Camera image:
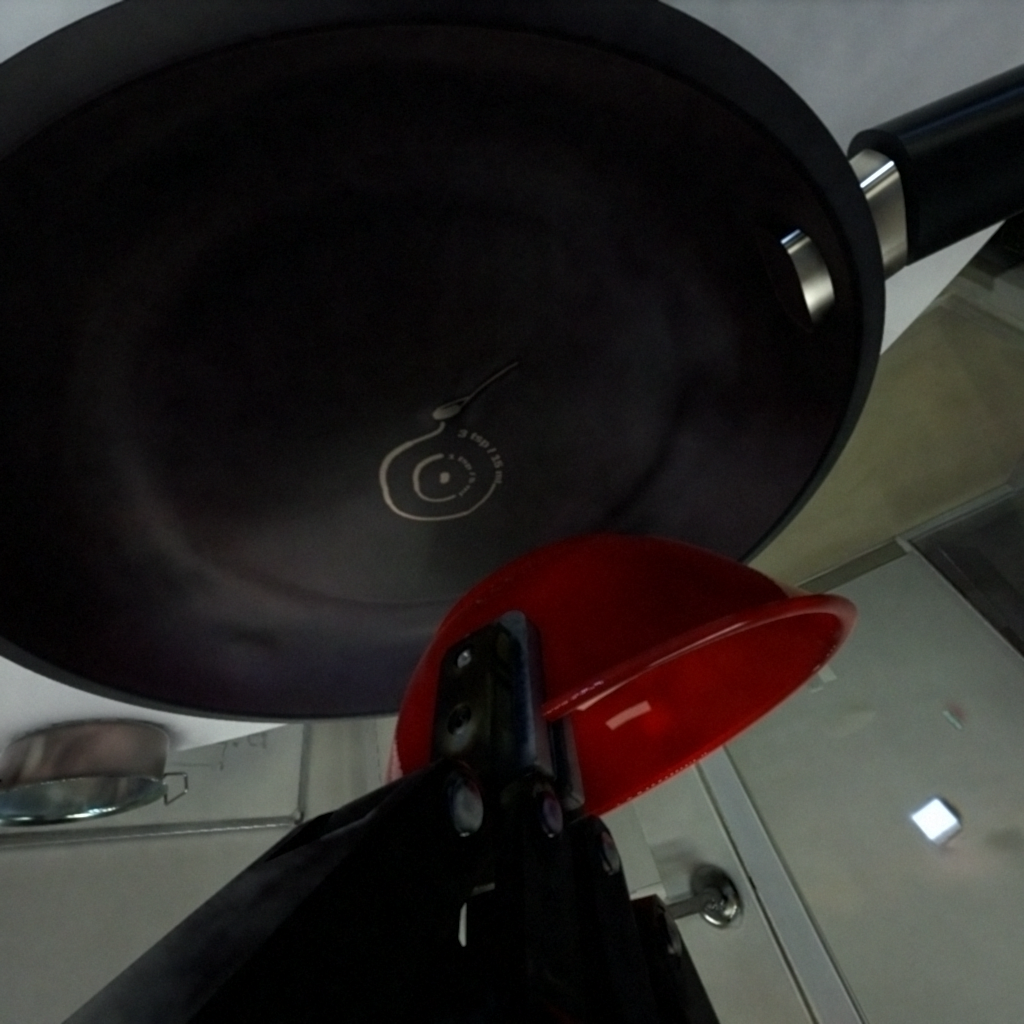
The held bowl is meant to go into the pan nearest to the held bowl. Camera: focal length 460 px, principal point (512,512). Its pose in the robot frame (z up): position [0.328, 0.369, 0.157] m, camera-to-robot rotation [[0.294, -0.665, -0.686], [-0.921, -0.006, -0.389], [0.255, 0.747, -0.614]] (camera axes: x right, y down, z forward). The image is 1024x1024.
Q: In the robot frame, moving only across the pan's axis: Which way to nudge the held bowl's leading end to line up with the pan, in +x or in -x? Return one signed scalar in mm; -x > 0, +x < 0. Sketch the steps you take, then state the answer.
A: Move right ≈ -22.2 mm, along [0.44, -0.90, 0.00]
Move away from the camera ≈ -13.2 mm, along [-0.90, -0.44, 0.00]
x: -22.2 × 0.44 + -13.2 × -0.9 = 2.1 mm
=> -2.1

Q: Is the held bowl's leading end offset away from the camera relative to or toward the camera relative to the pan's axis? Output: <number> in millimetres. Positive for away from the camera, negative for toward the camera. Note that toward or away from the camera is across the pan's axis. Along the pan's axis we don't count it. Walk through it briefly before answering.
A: Leading end at (549,619), pan at (475,569)
Gap along the axis ≈ 23.5 mm
Pushed straight in, it lands at (532,570)
Its miss has a component of 16.9 px away from the camera
Scale that way ≈ 1.28 px/mm
Offset = 16.9 / 1.28 = 13.2 mm
=> 13.2

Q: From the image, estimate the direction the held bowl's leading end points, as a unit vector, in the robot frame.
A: [-0.11, 0.10, -0.99]

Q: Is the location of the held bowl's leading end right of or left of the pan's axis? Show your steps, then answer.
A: Leading end at (549,619), pan at (475,569)
Gap along the axis ≈ 23.5 mm
Pushed straight in, it lands at (532,570)
Its miss has a component of 54.1 px right
Scale that way ≈ 2.44 px/mm
Offset = 54.1 / 2.44 = 22.2 mm
=> right

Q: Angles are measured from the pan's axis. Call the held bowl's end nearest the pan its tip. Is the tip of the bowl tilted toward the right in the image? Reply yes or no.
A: no

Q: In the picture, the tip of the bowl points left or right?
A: left

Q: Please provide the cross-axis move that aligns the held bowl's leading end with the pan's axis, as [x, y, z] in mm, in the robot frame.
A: [2.2, 25.7, 0.0]

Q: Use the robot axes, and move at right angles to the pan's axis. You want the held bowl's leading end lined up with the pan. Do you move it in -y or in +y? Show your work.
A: Move right ≈ -22.2 mm, along [0.44, -0.90, 0.00]
Move away from the camera ≈ -13.2 mm, along [-0.90, -0.44, 0.00]
y: -22.2 × -0.9 + -13.2 × -0.44 = 25.8 mm
=> +y

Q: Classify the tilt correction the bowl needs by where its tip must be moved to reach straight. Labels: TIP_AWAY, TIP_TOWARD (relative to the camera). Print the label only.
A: TIP_TOWARD

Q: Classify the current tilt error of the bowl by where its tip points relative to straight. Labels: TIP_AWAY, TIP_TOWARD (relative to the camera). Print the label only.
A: TIP_AWAY
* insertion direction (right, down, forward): [-0.25, -0.75, 0.61]
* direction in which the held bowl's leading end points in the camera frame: [-0.38, -0.67, 0.64]
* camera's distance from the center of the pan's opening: 18.5 cm
